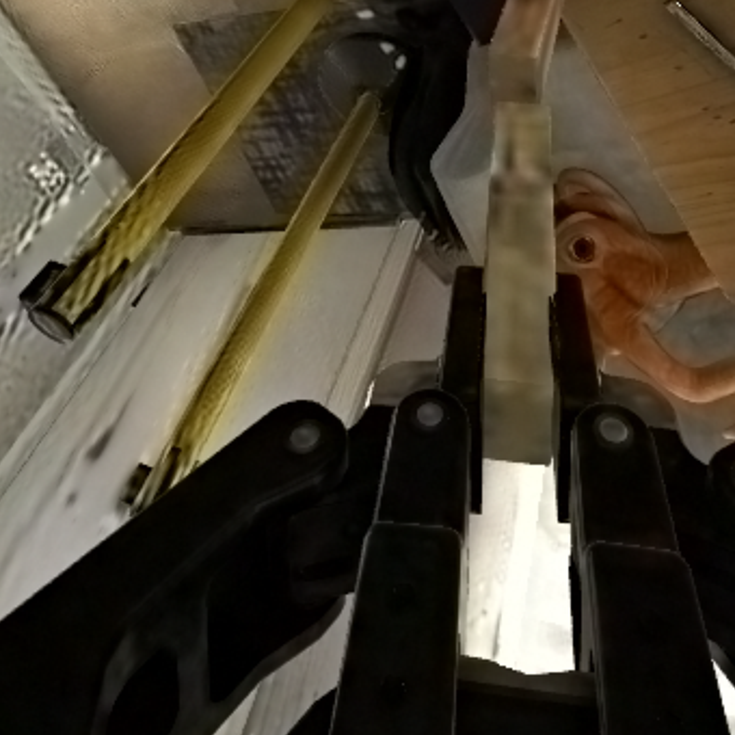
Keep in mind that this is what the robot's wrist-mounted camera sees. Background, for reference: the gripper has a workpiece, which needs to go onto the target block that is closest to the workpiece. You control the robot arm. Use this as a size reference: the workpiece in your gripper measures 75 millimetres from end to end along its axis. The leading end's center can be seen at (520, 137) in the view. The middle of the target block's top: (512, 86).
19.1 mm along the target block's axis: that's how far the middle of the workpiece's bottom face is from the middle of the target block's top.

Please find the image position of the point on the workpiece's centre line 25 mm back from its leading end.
(519, 207)
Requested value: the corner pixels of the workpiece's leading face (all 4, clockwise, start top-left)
(495, 100), (549, 104), (544, 172), (492, 168)
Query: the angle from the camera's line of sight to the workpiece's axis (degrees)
42.1
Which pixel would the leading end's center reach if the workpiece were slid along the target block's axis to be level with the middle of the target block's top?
(532, 91)
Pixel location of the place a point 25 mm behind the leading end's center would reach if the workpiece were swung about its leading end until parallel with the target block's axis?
(501, 210)
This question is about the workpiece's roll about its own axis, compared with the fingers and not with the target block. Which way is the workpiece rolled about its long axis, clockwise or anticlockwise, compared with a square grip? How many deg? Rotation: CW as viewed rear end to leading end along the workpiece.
1.5° clockwise
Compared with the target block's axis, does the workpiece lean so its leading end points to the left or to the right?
left
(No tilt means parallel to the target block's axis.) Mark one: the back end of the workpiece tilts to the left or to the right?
right
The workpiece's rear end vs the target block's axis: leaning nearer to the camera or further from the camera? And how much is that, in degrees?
5.9° nearer
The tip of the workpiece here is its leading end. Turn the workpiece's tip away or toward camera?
toward
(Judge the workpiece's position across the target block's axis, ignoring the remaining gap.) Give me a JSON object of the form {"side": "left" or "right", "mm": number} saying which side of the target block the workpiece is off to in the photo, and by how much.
{"side": "right", "mm": 6}
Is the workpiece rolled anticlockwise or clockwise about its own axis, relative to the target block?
clockwise
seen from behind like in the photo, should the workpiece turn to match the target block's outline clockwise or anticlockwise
anticlockwise
